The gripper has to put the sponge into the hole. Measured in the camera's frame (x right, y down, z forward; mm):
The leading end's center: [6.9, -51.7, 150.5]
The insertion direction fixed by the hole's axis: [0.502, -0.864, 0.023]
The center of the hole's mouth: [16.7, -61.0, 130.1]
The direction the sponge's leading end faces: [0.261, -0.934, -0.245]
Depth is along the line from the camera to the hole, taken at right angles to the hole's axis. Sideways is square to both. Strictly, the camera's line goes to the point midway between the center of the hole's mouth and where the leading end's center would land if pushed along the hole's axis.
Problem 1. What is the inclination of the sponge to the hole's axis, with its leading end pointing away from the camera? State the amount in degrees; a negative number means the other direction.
-14
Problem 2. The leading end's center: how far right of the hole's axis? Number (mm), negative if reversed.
-1.1
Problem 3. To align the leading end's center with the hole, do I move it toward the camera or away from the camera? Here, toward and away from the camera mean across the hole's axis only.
toward
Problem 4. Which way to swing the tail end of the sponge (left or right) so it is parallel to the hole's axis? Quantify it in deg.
left, 16 deg
